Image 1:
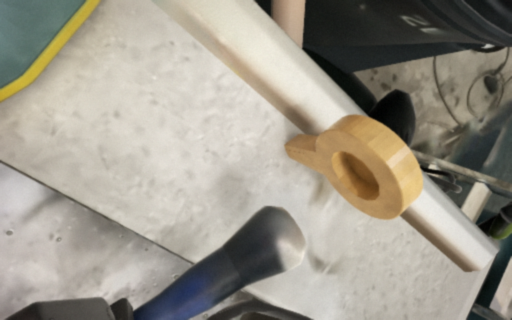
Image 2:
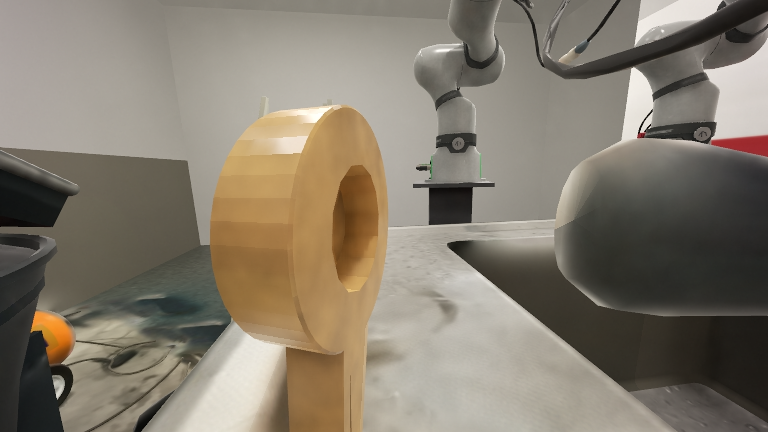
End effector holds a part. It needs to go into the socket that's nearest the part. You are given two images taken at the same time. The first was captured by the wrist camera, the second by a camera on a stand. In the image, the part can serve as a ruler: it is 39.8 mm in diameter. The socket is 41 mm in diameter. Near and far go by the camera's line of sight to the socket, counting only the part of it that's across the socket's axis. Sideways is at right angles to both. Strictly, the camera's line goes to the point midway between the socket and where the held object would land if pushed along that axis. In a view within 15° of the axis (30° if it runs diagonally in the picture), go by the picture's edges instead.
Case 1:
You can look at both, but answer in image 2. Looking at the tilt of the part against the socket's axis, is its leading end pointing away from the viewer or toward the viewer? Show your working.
Leading end at (573, 220)
30 mm back along its center line: (745, 237)
If it were straight, that would be at (734, 224)
The difference has a component of 12.2 px toward the viewer
At about 5.24 px/mm, that's 12.2 / 5.24 = 2.3 mm
Its tail end leans asin(2.3 / 30) = 4° that way, so its leading end points away from the viewer
=> Away

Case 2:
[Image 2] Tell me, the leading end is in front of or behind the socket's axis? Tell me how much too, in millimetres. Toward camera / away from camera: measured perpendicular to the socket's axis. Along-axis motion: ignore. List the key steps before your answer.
Image 2: leading end at (573, 220), socket at (360, 227)
Image 1: leading end at (292, 227), socket at (354, 176)
Let g be the gap along the axis, d the offset away from image 2's camera, and s the offset downward in image 2
s ≈ -4.1 mm
In image 2 it looks 52.6 mm out along the axis: 0.94 g + 0.35 d + 0.01 s = 52.6
In image 1 it looks -0.3 mm across the axis (down is positive): 0.72 d - 0.69 s = -0.3
Solving: g = 57.6 mm, d = -4.3 mm
=> In front, 4.3 mm

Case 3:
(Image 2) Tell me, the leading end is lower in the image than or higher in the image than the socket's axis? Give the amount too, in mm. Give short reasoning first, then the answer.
Leading end at (573, 220), socket at (360, 227)
Gap along the axis ≈ 57.8 mm
Pushed straight in, it lands at (356, 214)
Its miss has a component of 12.8 px toward the top of the picture
Scale that way ≈ 3.15 px/mm
Offset = 12.8 / 3.15 = 4.1 mm
=> Higher, 4.1 mm

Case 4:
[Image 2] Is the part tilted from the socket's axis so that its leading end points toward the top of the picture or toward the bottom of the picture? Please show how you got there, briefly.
Leading end at (573, 220)
30 mm back along its center line: (745, 237)
If it were straight, that would be at (734, 224)
The difference has a component of 13.3 px toward the bottom of the picture
At about 4.7 px/mm, that's 13.3 / 4.7 = 2.8 mm
Its tail end leans asin(2.8 / 30) = 5° that way, so its leading end points toward the top of the picture
=> Up

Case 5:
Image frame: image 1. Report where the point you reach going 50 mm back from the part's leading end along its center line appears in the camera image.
(219, 274)

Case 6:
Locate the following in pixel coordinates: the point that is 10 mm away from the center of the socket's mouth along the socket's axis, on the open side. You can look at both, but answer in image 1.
(343, 184)

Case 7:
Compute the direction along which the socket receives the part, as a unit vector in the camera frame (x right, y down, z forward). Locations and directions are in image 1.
[0.77, -0.56, 0.30]

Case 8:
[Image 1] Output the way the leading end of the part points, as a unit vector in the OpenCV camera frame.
[0.85, -0.47, 0.25]

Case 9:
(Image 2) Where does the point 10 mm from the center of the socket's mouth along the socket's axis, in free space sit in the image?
(390, 228)

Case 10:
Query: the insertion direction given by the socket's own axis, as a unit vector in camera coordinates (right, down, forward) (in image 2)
[-0.96, -0.02, 0.26]

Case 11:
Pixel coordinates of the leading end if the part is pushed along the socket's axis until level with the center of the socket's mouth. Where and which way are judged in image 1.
(357, 173)
